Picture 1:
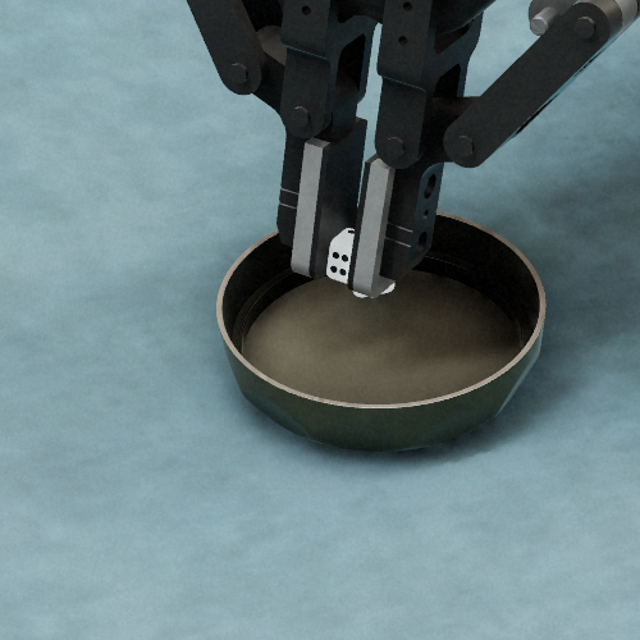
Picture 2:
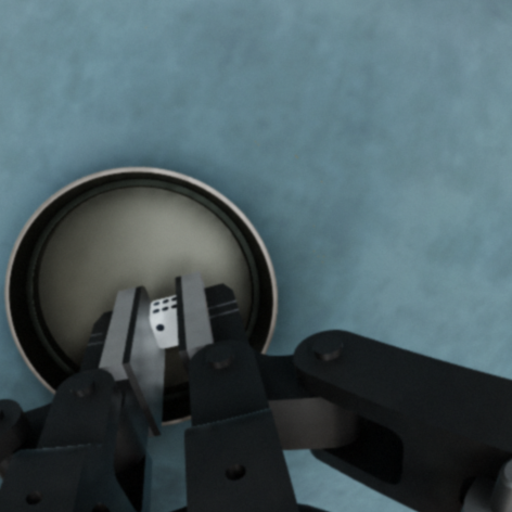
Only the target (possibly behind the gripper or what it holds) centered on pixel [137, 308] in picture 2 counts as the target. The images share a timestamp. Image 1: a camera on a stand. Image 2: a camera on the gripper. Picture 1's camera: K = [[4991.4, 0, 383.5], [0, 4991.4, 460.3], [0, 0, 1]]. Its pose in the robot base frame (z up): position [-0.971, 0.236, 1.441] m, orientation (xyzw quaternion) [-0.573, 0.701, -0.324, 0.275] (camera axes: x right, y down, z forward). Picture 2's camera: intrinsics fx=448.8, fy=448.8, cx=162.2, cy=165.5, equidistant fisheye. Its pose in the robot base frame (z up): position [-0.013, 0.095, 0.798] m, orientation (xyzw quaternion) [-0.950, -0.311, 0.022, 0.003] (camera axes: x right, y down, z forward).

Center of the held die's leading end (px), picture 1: (350, 276)
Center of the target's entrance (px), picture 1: (380, 304)
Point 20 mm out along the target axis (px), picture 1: (379, 240)
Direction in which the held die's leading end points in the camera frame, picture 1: [-0.14, 0.87, 0.48]
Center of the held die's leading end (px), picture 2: (171, 311)
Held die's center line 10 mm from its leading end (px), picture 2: (171, 330)
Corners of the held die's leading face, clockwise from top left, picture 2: (147, 300), (184, 290), (195, 321), (159, 330)
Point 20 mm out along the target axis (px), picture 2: (129, 330)
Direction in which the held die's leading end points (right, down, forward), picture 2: [0.02, -0.22, 0.98]
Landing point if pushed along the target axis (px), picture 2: (171, 307)
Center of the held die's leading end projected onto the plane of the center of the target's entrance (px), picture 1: (350, 288)

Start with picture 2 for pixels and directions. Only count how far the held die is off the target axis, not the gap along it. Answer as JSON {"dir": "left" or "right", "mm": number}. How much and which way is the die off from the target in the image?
{"dir": "right", "mm": 9.8}

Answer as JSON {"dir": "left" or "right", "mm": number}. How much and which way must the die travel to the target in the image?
{"dir": "left", "mm": 9.8}

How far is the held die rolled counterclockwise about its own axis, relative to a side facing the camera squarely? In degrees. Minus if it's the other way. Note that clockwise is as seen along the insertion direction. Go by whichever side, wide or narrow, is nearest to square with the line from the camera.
18

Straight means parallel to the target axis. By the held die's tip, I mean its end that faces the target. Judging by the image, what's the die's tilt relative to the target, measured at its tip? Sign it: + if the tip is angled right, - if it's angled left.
-3°

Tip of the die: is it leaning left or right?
Left.

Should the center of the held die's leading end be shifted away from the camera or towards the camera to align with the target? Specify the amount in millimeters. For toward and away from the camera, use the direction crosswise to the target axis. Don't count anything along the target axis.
Away, 2.2 mm

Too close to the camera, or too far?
Too close.

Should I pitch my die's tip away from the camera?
Yes.
